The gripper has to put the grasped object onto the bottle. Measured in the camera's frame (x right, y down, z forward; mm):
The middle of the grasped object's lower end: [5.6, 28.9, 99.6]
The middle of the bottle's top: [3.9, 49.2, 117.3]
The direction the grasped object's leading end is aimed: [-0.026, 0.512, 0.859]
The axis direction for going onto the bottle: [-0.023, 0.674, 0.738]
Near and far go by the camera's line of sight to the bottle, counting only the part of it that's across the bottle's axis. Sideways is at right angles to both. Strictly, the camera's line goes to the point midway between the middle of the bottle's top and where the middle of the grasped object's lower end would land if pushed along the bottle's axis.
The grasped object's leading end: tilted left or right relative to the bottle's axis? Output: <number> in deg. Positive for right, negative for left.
-2.1
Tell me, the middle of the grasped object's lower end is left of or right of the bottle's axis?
Right
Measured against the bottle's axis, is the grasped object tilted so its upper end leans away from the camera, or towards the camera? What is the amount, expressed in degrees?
Towards, 11.4°
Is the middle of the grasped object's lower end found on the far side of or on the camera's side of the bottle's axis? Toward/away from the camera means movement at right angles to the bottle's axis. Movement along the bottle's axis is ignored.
Far side
